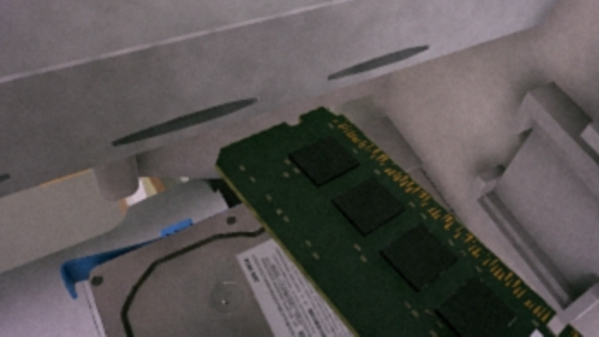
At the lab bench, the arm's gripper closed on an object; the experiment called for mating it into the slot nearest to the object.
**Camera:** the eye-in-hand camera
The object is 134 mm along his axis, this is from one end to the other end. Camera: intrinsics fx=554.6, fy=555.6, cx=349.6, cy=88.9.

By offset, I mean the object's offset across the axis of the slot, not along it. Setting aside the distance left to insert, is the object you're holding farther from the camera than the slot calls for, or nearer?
Nearer
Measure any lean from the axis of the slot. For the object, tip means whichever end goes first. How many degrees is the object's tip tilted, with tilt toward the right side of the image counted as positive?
-10°
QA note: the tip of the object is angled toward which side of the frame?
Left
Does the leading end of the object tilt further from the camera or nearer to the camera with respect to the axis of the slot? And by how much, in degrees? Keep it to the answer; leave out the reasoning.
1° further
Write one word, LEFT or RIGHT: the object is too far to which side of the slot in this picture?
RIGHT
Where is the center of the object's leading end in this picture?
(272, 128)
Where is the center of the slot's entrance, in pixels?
(190, 120)
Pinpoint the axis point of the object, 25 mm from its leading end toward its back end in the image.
(352, 211)
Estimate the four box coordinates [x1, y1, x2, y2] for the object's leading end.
[213, 105, 323, 154]
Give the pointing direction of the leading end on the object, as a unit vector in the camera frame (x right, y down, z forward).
[-0.66, -0.58, 0.48]
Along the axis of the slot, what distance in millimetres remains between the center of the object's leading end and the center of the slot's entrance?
14.0 mm
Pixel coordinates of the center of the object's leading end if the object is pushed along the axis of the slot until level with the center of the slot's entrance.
(244, 82)
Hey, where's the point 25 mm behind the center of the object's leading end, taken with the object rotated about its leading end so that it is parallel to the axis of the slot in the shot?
(332, 226)
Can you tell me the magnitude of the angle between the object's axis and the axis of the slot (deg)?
10
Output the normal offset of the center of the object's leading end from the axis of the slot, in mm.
14.3
